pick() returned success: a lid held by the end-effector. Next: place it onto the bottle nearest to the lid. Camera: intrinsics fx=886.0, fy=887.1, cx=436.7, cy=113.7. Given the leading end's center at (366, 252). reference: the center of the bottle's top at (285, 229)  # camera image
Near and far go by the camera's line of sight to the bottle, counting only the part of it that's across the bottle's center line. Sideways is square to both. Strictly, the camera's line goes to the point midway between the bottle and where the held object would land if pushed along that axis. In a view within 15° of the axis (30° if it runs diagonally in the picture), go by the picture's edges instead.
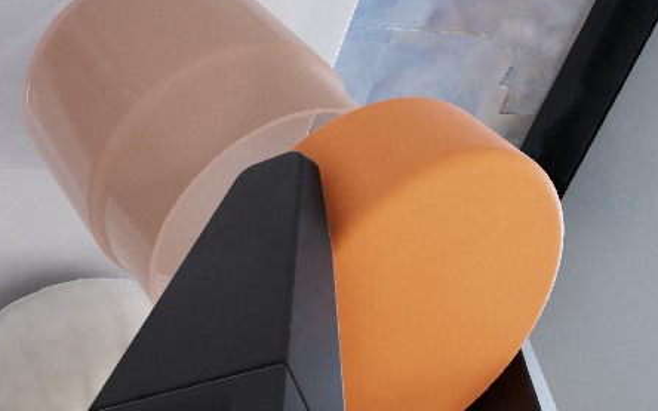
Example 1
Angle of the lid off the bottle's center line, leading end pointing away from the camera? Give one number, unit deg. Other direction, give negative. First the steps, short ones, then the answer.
Leading end at (366, 252)
10 mm back along its center line: (402, 287)
If it were straight, that would be at (403, 291)
The difference has a component of 3.8 px nearer to the camera
At about 3.28 px/mm, that's 3.8 / 3.28 = 1.2 mm
Its back end leans asin(1.2 / 10) = 7° that way, so its leading end points further from the camera
Answer: 7

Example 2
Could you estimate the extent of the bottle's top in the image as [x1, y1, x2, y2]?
[148, 107, 399, 340]

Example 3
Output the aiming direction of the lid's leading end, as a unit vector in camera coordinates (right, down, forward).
[-0.60, -0.43, 0.67]

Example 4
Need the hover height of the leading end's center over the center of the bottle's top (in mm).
15.1

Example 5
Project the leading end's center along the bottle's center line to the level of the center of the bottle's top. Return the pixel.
(316, 199)

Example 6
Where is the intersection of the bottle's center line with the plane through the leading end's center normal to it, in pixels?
(333, 284)
